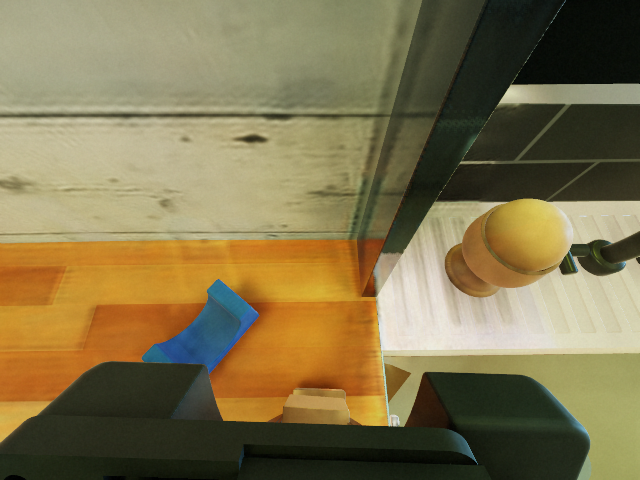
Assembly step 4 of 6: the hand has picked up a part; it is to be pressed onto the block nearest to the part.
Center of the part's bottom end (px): [314, 427]
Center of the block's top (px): [318, 419]
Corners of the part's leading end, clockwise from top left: [289, 393], [344, 398], [341, 463], [283, 458]
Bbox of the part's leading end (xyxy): [283, 393, 344, 463]
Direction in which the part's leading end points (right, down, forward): [-0.01, 0.33, 0.94]
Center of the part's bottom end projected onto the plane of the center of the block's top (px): [315, 423]

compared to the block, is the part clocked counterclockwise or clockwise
clockwise

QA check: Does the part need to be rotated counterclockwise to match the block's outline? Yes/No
Yes

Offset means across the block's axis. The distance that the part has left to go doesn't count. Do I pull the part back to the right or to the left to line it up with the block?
right

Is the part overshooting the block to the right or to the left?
left

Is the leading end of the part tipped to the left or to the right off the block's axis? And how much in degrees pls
Unclear from this view: probably between 6.0 degrees left and 23.0 degrees right. I'd look again from closer, or from another side.

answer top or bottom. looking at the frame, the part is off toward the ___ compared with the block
bottom

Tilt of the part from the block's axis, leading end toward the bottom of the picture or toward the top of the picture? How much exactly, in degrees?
Hard to tell from this view: probably between 15.0 degrees up and 14.0 degrees down. I'd look again from closer, or from another side.
